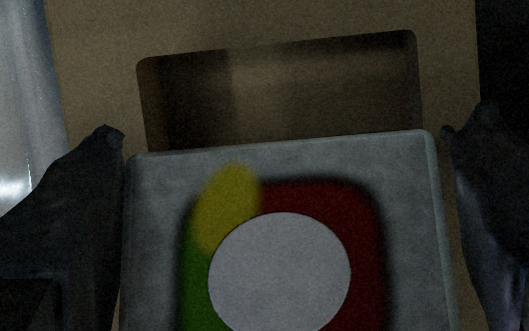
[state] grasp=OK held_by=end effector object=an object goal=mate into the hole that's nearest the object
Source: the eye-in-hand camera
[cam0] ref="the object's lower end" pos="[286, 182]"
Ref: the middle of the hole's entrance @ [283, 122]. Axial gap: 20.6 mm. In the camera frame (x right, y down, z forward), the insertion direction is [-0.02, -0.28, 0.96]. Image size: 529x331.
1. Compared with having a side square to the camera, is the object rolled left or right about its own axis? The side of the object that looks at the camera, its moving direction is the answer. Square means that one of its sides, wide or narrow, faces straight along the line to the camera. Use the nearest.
left

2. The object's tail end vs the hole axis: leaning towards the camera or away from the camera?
away

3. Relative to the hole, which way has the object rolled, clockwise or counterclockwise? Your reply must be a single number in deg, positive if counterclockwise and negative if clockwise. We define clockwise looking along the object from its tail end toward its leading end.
0

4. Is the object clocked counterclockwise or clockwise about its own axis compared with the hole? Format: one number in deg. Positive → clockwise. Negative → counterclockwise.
0

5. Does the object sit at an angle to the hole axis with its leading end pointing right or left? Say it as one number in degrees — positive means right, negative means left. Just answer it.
-1

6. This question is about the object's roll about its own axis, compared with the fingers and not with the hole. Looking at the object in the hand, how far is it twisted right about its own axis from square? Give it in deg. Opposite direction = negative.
-3
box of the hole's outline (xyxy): [133, 28, 427, 211]
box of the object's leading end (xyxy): [123, 123, 432, 233]
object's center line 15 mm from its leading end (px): [290, 290]
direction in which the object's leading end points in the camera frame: [-0.04, -0.77, 0.64]
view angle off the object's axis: 59°
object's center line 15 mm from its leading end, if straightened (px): [287, 237]
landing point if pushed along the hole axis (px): [284, 121]
